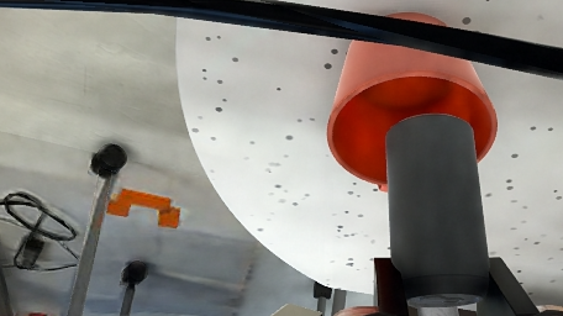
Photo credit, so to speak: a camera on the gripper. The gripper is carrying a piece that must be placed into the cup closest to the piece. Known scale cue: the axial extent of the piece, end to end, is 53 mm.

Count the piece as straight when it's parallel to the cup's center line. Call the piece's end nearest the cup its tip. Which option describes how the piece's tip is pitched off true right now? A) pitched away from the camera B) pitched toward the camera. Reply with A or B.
B

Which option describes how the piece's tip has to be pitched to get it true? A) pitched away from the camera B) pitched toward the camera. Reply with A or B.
A

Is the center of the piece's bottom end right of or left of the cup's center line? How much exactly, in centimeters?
right, 0.6 cm

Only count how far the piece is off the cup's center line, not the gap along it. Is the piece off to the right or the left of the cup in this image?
The right

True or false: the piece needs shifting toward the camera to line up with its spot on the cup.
False

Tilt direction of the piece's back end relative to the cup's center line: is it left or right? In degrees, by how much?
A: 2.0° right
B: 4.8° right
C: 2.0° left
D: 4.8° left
C

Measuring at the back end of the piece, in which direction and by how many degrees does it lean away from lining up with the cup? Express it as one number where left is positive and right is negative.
+2.0°

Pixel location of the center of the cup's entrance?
[411, 137]

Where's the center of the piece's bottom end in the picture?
[428, 130]

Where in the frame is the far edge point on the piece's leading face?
[430, 148]

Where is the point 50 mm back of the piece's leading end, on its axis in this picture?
[441, 289]

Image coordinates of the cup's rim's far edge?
[417, 185]

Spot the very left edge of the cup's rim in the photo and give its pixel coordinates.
[333, 146]

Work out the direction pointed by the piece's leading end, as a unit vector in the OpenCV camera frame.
[-0.02, -0.90, 0.43]

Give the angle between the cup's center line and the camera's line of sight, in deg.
47.7°

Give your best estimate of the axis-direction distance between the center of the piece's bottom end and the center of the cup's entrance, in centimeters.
0.5 cm
